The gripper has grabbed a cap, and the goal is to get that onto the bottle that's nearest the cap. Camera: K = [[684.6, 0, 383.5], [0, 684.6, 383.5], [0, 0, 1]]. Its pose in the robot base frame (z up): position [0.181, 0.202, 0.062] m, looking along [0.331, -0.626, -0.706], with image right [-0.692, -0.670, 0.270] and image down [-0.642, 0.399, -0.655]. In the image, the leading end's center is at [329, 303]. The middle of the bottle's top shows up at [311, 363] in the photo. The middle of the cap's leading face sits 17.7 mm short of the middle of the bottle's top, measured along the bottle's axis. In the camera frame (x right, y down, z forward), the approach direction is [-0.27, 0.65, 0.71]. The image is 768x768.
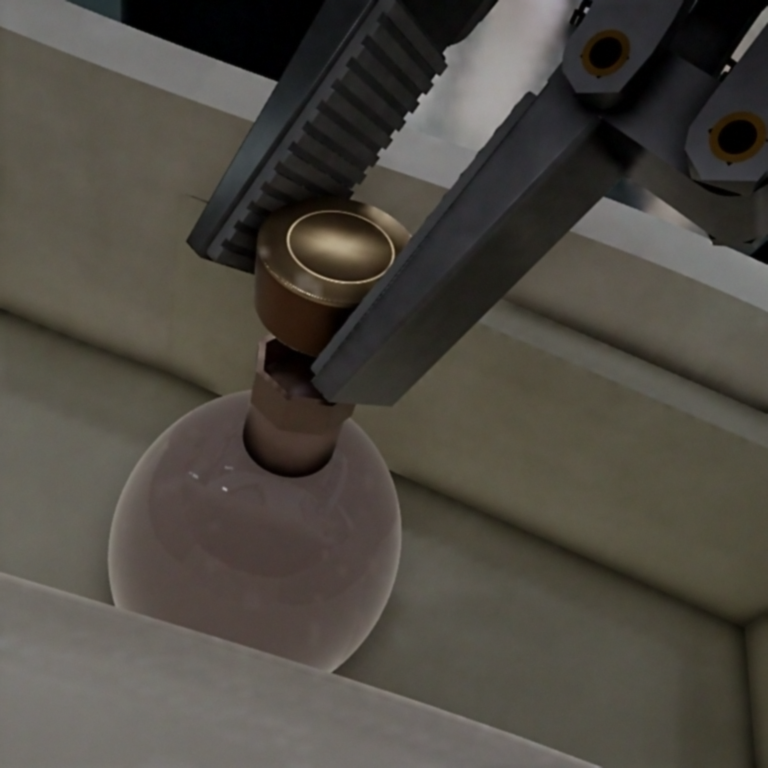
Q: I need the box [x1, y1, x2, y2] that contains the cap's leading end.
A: [252, 253, 403, 361]
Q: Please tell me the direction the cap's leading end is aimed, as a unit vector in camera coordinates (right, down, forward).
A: [-0.20, 0.62, 0.76]
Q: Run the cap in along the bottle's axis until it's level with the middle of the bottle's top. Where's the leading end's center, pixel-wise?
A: [311, 365]
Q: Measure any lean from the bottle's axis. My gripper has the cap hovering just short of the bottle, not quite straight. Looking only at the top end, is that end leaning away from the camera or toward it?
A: Toward the camera.
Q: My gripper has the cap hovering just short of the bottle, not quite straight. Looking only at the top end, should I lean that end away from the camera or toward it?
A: Away from the camera.
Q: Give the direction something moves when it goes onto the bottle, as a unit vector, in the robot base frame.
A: [0.00, 0.00, -1.00]
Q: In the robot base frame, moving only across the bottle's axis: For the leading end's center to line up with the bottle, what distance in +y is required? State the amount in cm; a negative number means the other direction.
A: -0.03
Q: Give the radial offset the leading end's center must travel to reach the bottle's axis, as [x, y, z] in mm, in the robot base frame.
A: [0.6, -0.3, 0.0]
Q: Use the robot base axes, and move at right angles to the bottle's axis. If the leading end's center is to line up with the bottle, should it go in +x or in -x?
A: +x
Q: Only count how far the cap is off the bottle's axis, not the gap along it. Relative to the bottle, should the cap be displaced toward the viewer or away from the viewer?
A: Away from the viewer
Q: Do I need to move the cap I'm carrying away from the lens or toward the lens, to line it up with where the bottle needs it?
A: I need to move it away from the lens.
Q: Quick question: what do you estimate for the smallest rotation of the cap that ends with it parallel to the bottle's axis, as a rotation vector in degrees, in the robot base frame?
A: [5, -1, 0]
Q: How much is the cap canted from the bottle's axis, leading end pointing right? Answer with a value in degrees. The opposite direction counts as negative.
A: 4
